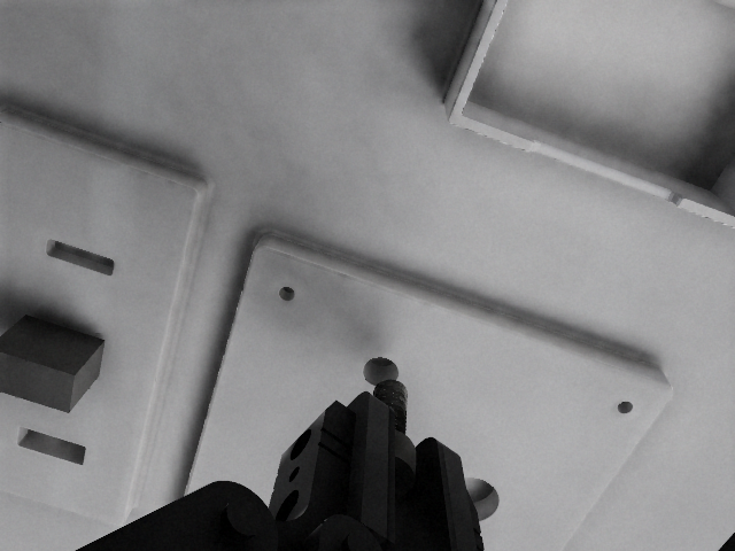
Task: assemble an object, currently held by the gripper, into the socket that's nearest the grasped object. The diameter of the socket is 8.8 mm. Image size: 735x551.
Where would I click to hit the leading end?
(390, 392)
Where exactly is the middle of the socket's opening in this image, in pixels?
(380, 372)
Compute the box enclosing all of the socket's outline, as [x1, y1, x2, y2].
[363, 358, 397, 386]
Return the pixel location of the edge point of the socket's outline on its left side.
(363, 370)
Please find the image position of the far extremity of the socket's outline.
(379, 386)
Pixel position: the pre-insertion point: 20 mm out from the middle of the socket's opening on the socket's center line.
(375, 423)
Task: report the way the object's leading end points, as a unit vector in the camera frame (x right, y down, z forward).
[0.08, -0.44, 0.90]
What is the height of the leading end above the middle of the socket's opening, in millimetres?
10.2 mm
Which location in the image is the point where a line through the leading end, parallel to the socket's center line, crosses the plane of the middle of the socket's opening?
(392, 368)
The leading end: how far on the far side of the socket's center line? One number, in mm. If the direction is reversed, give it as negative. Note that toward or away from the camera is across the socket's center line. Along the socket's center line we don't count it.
-1.6
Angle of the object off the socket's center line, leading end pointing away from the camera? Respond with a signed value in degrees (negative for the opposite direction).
0
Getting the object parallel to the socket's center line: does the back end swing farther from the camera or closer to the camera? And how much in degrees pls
0 degrees
